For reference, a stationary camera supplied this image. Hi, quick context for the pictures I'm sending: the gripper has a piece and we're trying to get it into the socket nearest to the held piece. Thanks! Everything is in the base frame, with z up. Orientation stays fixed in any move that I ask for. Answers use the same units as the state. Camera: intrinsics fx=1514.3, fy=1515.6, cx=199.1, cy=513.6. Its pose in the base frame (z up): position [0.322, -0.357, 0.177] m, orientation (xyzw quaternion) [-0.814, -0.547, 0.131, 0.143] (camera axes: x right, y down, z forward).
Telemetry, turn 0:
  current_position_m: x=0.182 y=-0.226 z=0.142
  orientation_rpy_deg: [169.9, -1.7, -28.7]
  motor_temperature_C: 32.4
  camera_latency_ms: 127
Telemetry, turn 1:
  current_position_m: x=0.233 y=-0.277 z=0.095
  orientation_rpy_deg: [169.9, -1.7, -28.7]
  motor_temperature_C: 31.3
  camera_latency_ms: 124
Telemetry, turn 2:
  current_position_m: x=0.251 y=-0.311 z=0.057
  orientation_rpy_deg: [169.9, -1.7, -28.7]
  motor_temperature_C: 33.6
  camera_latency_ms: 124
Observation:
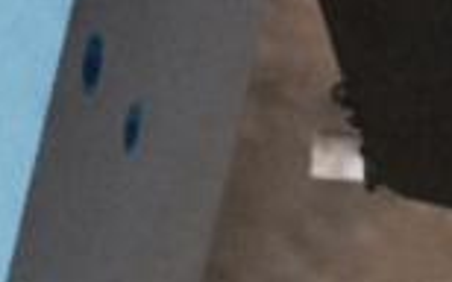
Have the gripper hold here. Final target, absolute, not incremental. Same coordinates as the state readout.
x=0.251 y=-0.311 z=0.057
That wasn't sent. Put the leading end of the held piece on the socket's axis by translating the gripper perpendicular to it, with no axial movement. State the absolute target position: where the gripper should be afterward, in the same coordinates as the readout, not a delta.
x=0.252 y=-0.312 z=0.058
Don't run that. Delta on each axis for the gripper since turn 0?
x=0.069 y=-0.085 z=-0.085
